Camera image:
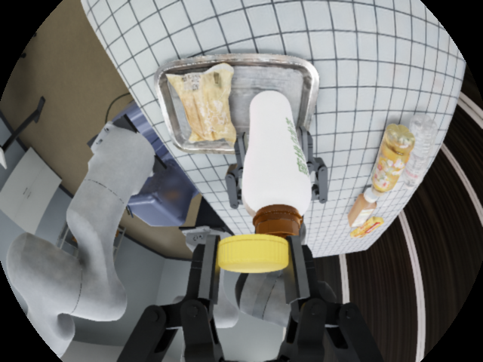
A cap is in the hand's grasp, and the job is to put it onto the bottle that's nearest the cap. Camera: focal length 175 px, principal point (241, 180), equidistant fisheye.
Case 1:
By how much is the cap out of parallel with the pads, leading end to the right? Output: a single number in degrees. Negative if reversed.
0

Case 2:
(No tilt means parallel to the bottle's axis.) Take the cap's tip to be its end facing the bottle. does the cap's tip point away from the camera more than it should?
no

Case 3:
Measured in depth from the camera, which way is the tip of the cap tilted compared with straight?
Toward the camera

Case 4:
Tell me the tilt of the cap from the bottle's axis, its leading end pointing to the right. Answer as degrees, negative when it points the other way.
-3

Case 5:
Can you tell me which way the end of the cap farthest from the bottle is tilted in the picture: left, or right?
Right

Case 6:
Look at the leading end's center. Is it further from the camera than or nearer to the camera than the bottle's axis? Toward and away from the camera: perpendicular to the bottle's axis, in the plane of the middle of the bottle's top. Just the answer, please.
Nearer

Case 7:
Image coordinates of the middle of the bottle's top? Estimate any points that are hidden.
(277, 240)

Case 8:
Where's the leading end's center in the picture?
(253, 245)

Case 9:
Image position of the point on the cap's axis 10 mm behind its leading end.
(253, 262)

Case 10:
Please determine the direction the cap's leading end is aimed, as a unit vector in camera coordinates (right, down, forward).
[0.03, -0.79, 0.61]

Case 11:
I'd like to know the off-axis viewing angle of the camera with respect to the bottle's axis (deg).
70°

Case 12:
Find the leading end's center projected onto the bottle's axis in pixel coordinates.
(277, 258)

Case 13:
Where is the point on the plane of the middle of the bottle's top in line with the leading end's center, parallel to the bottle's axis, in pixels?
(254, 223)
